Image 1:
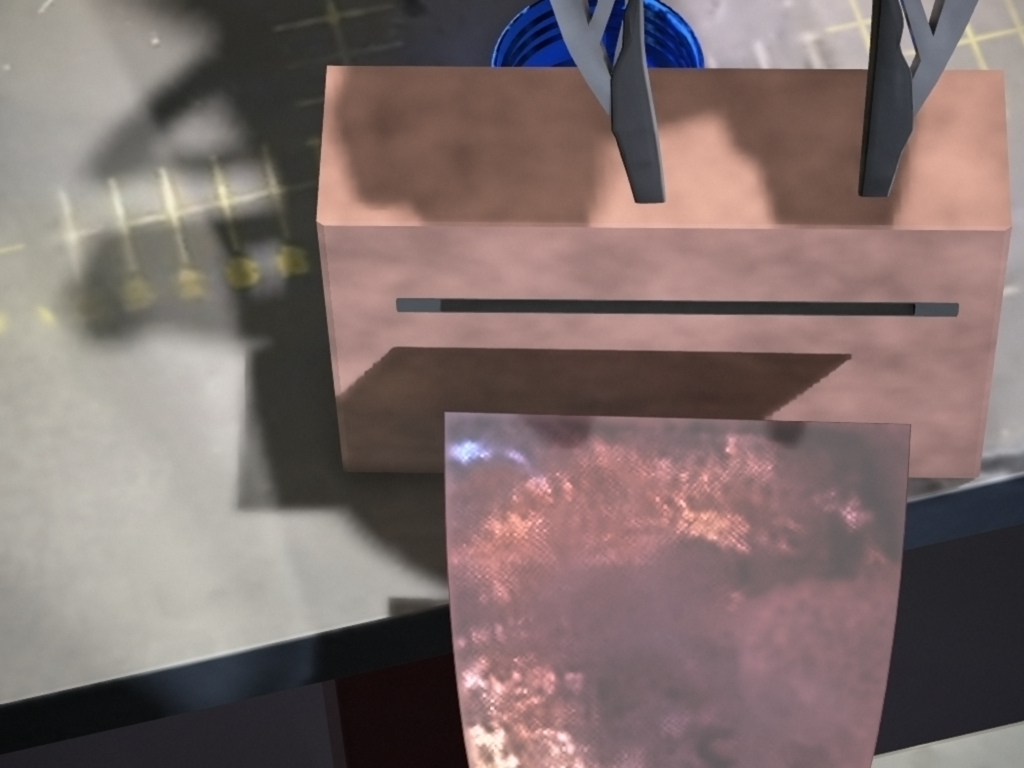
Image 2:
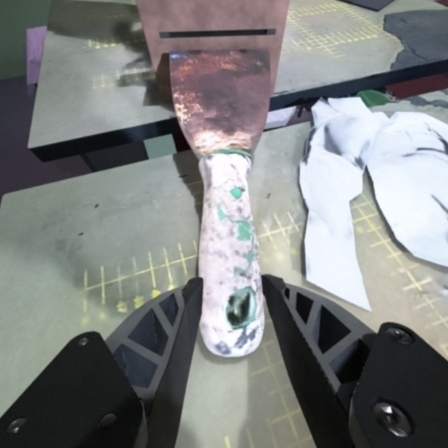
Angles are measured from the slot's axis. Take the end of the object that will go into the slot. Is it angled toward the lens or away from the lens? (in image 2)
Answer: Toward the lens
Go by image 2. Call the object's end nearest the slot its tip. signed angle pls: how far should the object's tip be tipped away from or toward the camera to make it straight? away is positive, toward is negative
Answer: +11°
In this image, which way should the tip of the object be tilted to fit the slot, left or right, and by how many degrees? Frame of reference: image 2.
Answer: Left, 2 degrees
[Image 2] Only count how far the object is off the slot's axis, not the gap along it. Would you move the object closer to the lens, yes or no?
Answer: Yes
